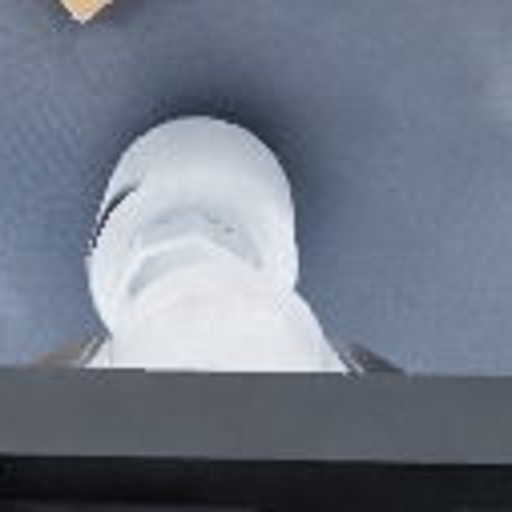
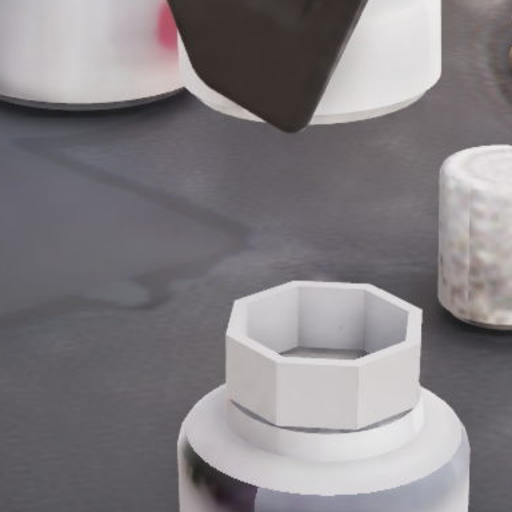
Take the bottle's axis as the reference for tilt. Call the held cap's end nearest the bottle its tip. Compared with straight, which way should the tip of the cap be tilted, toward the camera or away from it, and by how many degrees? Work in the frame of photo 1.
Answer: Toward the camera, 2°

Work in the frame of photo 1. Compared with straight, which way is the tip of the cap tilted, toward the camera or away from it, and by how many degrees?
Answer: Away from the camera, 2°

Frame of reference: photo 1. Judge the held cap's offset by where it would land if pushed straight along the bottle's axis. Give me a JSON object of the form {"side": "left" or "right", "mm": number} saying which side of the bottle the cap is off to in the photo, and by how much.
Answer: {"side": "right", "mm": 5}

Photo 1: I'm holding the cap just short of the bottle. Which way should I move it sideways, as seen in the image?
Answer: Left.

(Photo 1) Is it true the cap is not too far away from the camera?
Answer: Yes

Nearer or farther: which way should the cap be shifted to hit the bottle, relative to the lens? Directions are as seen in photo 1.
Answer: Farther
